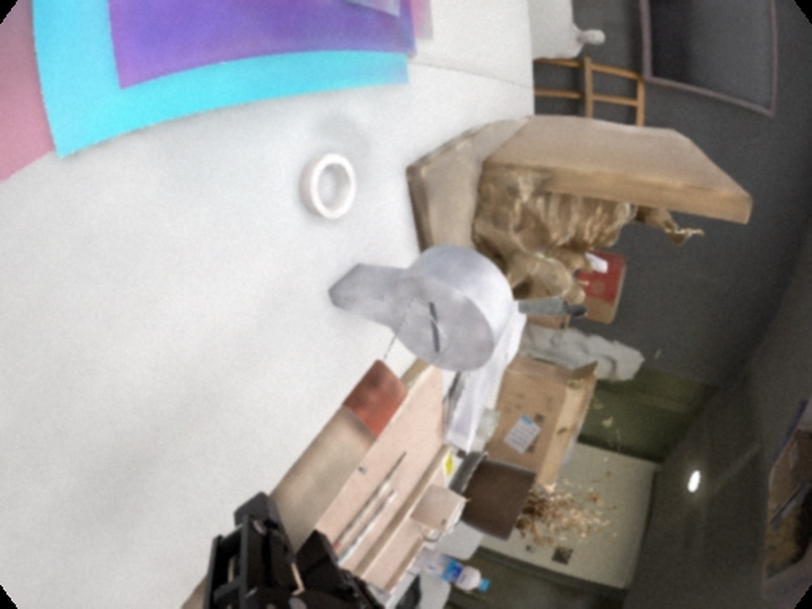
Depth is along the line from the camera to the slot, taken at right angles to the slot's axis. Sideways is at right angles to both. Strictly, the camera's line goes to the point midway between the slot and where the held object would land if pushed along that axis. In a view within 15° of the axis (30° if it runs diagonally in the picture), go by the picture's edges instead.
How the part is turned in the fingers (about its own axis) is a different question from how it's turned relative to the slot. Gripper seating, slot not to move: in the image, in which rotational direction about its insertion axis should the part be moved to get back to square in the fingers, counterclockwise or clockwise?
Clockwise

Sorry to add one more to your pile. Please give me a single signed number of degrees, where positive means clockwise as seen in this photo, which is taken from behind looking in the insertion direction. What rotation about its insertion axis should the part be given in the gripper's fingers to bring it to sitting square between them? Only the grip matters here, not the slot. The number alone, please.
7

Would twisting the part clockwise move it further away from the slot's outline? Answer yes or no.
No

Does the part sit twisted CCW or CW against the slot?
It sits twisted 29° CCW.

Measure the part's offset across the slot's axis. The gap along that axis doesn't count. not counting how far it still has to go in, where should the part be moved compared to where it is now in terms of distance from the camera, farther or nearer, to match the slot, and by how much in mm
farther, 12 mm

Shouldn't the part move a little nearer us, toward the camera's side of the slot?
No
